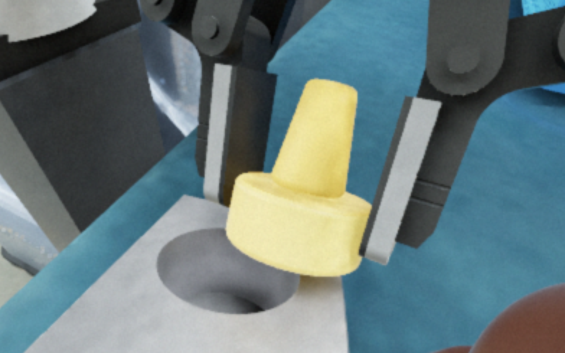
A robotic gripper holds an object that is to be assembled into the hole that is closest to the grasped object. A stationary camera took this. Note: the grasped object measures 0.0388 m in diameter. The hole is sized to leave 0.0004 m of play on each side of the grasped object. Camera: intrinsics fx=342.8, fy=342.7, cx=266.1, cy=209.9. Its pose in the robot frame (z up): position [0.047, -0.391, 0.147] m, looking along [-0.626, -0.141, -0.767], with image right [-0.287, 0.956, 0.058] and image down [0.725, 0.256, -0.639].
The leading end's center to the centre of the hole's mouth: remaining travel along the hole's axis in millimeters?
6 mm

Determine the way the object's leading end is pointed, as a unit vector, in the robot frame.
[0.59, 0.00, -0.81]

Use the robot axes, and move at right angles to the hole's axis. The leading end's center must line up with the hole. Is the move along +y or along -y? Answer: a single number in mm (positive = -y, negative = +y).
15

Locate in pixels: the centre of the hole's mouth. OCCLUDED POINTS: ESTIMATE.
x=230, y=263

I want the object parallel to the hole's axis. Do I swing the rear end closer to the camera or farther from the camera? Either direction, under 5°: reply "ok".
Closer

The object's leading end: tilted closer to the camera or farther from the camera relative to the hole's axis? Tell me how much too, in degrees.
10° closer

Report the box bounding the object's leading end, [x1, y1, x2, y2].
[225, 222, 358, 279]

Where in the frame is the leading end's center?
x=291, y=246

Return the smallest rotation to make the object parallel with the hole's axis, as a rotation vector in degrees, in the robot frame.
[0, 11, 0]

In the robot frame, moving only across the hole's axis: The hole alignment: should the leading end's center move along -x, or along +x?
+x

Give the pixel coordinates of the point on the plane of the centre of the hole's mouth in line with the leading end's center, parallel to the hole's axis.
x=287, y=263

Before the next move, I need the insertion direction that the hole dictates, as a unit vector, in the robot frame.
[0.43, 0.00, -0.90]

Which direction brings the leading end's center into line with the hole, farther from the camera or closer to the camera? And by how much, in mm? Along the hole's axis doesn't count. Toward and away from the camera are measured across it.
6 mm closer

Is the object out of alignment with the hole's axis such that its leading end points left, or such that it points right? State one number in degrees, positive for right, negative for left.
-2

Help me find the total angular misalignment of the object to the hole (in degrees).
11
